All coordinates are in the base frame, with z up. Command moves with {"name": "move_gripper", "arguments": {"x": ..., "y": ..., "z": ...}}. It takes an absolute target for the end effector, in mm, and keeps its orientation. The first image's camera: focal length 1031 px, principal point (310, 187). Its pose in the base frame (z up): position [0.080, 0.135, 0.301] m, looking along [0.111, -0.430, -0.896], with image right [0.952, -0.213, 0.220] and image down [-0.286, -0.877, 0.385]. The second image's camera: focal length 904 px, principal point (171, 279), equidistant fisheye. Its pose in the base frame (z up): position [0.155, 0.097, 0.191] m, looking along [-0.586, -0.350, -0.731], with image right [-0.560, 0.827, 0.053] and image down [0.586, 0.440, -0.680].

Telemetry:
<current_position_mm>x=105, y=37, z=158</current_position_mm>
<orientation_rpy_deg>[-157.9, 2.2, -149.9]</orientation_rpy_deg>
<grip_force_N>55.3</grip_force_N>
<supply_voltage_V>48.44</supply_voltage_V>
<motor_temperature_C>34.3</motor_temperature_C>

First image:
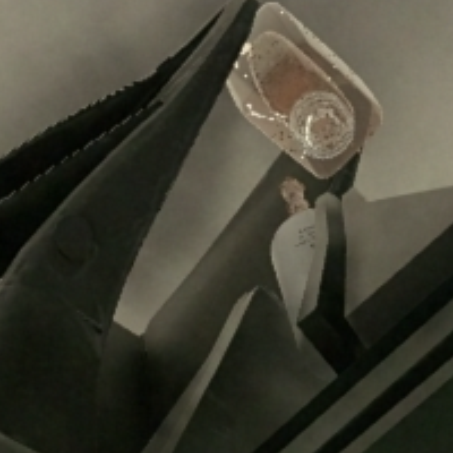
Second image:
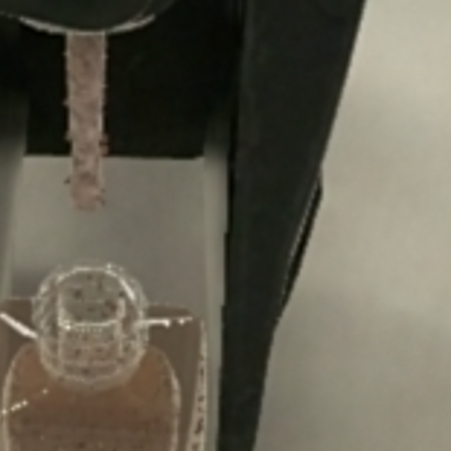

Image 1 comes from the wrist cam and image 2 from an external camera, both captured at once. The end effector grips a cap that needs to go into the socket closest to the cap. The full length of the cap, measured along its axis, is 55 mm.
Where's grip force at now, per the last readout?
55.3 N

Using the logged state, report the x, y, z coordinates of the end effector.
x=105, y=37, z=158

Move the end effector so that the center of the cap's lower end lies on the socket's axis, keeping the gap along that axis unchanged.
{"name": "move_gripper", "arguments": {"x": 114, "y": 44, "z": 158}}

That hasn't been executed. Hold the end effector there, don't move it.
{"name": "move_gripper", "arguments": {"x": 105, "y": 37, "z": 158}}
